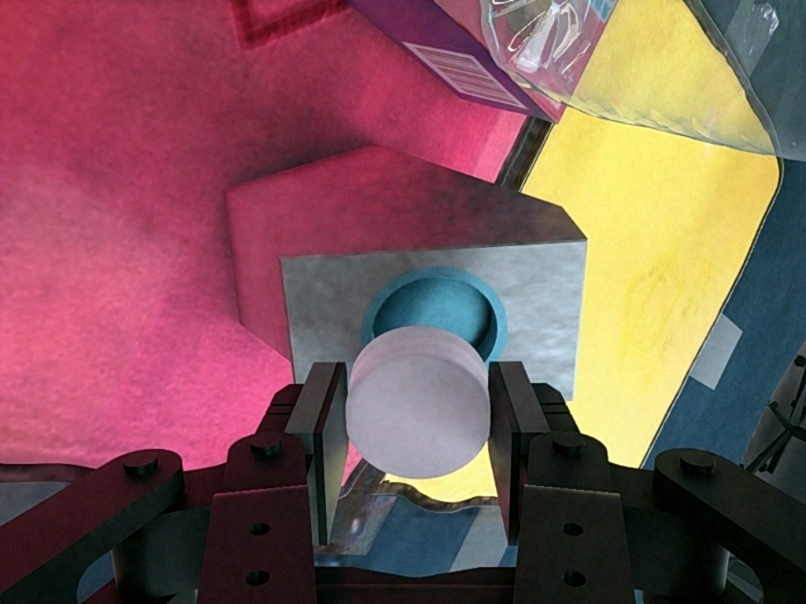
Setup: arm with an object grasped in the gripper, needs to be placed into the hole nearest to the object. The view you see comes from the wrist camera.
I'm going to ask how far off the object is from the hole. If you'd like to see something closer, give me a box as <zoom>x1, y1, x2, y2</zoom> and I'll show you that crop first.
<zoom>310, 180, 630, 500</zoom>
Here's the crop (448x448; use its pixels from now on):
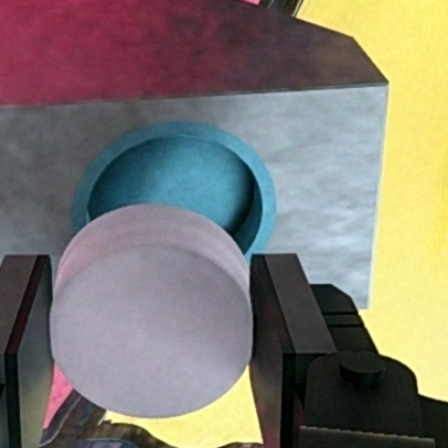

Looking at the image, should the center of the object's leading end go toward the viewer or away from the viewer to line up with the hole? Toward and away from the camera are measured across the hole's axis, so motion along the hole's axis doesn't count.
away

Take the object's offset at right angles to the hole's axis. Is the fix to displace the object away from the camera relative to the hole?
Yes
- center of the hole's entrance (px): [175, 214]
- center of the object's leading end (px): [153, 288]
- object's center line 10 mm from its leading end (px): [151, 322]
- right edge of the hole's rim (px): [262, 198]
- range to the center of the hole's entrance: 19.3 cm
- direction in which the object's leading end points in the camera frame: [0.05, -0.45, 0.89]
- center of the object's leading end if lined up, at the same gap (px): [191, 291]
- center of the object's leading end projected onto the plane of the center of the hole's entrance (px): [141, 211]
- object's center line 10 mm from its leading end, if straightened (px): [158, 323]
